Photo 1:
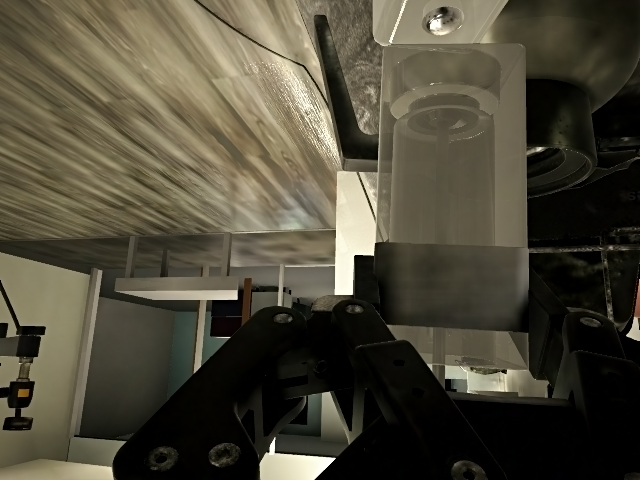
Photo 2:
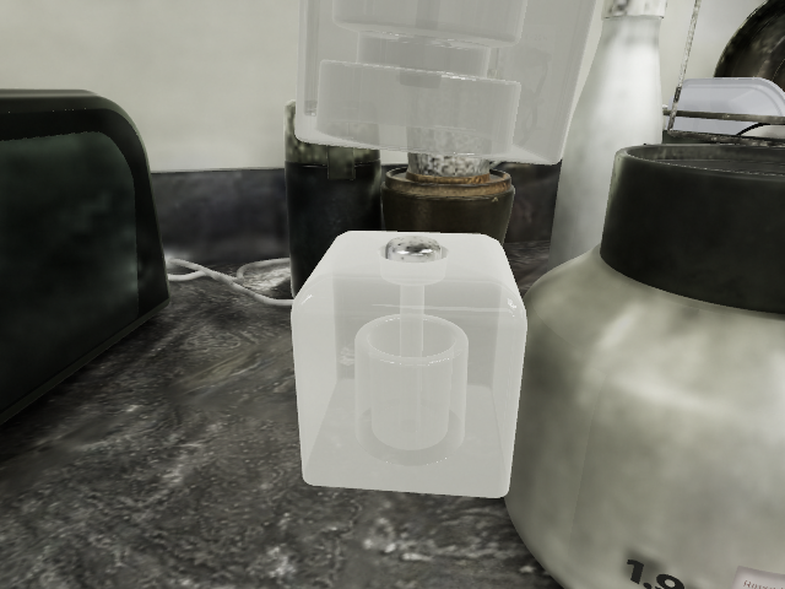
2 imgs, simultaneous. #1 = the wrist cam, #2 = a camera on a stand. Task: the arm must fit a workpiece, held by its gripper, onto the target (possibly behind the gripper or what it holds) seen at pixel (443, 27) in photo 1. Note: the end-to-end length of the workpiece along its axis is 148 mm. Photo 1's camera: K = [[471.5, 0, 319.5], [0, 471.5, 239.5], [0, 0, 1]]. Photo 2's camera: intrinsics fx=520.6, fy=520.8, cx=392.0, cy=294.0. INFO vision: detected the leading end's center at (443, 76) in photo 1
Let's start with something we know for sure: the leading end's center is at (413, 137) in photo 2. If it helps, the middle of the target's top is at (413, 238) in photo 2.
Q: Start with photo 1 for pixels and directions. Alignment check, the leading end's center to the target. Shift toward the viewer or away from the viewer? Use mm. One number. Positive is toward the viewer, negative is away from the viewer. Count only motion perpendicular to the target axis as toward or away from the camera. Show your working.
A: Photo 1: leading end at (443, 76), target at (443, 27)
Photo 2: leading end at (413, 137), target at (413, 238)
Let g be the gap along the axis, d the offset away from photo 1's camera, and s the offset to the right in photo 1
s ≈ -0.5 mm
In photo 1 it looks 17.2 mm out along the axis: 0.79 g + 0.61 d = 17.2
In photo 2 it looks -0.5 mm across the axis (right is positive): 0.94 d - 0.33 s = -0.5
Solving: g = 22.3 mm, d = -0.7 mm
So: -0.7
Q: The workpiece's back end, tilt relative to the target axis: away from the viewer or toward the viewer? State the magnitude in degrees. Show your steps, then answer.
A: Leading end at (443, 76)
50 mm back along its center line: (441, 205)
If it were straight, that would be at (448, 201)
The difference has a component of 3.9 px away from the viewer
At about 0.88 px/mm, that's 3.9 / 0.88 = 4.4 mm
Its back end leans asin(4.4 / 50) = 5° that way, so its leading end points toward the viewer
So: 5° away
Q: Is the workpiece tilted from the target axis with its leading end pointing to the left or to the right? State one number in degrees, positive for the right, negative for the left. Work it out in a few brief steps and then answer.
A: Leading end at (443, 76)
50 mm back along its center line: (441, 205)
If it were straight, that would be at (448, 201)
The difference has a component of 7.7 px to the left
At about 2.87 px/mm, that's 7.7 / 2.87 = 2.7 mm
Its back end leans asin(2.7 / 50) = 3° that way, so its leading end points to the right
So: +3
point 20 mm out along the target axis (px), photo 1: (444, 72)
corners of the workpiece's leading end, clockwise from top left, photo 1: (383, 42), (528, 41), (491, 104), (380, 103)
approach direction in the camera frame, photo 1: [0.03, -0.97, 0.25]
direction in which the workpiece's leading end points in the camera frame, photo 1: [0.05, -0.99, 0.15]
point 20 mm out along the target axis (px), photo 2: (415, 147)
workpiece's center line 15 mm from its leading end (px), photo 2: (422, 59)
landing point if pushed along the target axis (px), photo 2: (411, 239)
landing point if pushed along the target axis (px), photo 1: (441, 26)
